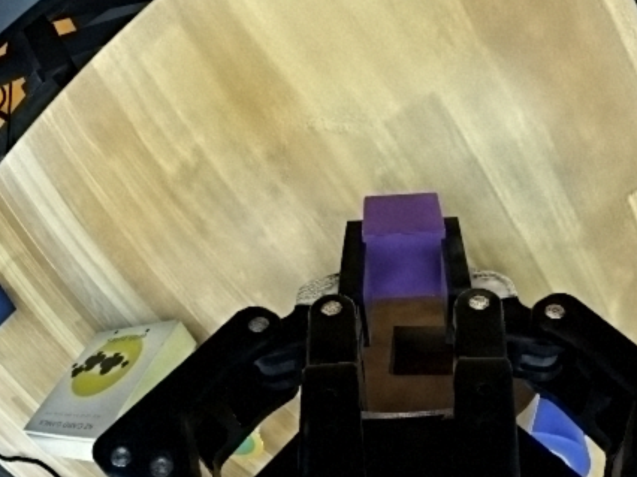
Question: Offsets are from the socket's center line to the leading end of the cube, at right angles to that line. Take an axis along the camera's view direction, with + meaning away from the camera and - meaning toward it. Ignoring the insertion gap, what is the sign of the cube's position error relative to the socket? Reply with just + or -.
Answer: +
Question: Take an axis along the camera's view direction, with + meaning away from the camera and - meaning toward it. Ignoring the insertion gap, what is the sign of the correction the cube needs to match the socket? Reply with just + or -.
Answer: -
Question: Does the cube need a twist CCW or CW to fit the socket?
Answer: It needs a 5° twist CW.
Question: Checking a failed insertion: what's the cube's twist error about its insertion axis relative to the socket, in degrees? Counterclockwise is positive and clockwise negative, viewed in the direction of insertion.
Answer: 5°
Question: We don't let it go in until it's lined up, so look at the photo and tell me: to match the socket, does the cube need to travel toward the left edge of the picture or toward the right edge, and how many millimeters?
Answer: Toward the right edge, 6.9 mm
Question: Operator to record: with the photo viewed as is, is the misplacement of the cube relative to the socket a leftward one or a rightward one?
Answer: Leftward
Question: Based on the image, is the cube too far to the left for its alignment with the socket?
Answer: Yes
